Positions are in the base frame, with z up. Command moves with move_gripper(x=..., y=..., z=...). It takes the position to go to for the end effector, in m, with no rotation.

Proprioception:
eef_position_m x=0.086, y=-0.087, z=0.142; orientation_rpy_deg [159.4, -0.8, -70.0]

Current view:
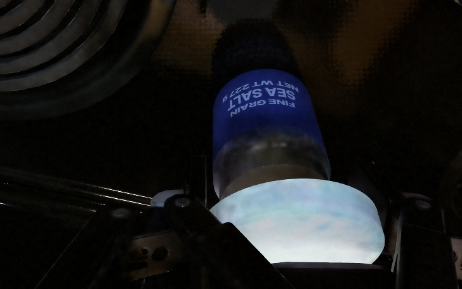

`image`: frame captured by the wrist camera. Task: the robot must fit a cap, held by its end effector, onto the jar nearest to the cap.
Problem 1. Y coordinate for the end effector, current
-0.087
